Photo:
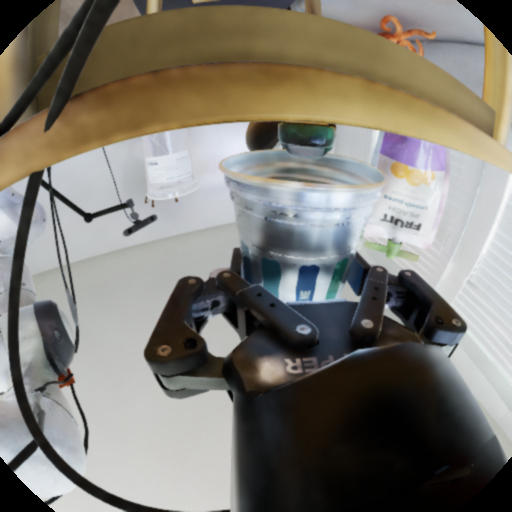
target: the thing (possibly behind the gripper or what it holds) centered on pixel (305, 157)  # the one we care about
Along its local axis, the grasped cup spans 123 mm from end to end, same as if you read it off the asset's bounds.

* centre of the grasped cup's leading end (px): (304, 160)
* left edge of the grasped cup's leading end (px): (223, 157)
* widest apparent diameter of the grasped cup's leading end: 171 px
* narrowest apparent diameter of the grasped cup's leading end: 33 px
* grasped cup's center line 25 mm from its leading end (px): (301, 200)
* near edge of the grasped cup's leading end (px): (302, 183)
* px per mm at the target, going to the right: 1.8
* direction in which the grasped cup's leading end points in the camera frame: [-0.01, -0.82, -0.58]
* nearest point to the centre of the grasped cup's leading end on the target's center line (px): (305, 161)
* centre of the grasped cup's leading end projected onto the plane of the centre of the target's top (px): (304, 156)
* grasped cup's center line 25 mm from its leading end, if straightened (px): (302, 200)
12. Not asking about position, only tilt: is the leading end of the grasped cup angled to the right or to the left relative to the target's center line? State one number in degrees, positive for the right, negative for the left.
1
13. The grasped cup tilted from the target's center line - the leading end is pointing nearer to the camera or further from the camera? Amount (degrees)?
1° further
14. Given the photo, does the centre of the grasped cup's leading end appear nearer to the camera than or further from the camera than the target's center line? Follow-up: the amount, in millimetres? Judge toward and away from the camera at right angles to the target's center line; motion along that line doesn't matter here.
Can't tell exactly from this view: probably between 7 mm nearer and 6 mm further. I'd look again from closer, or from another side.
